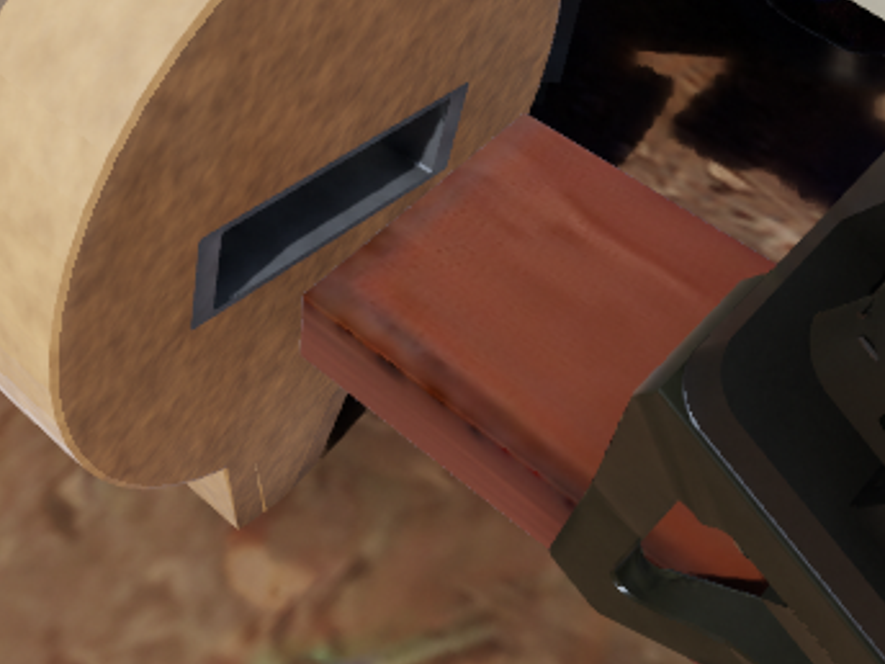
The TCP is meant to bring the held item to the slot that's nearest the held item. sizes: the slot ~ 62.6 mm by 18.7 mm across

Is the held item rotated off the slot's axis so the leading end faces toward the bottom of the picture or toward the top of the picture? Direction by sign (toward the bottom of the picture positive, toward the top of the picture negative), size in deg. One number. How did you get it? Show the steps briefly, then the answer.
Leading end at (413, 230)
30 mm back along its center line: (545, 320)
If it were straight, that would be at (545, 319)
The difference has a component of 0.7 px toward the bottom of the picture
At about 5.78 px/mm, that's 0.7 / 5.78 = 0.1 mm
Its tail end leans asin(0.1 / 30) = 0° that way
Answer: 0

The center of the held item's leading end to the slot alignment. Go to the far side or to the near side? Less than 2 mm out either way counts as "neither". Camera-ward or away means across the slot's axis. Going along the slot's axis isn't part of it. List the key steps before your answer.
Leading end at (413, 230), slot at (337, 199)
Gap along the axis ≈ 13.6 mm
Pushed straight in, it lands at (359, 193)
Its miss has a component of 14.5 px to the far side
Scale that way ≈ 2.33 px/mm
Offset = 14.5 / 2.33 = 6.2 mm
Answer: Near side

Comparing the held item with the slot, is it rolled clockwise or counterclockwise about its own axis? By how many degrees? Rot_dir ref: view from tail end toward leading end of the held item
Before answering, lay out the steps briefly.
Across its leading end, its midline runs from (299, 326) to (517, 143)
Matched to the slot, that would run from (301, 306) to (511, 164)
So it's rolled about 10° counterclockwise
Answer: 10 degrees counterclockwise
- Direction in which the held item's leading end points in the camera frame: [-0.70, -0.56, 0.43]
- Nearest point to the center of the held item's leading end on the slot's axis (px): (392, 237)
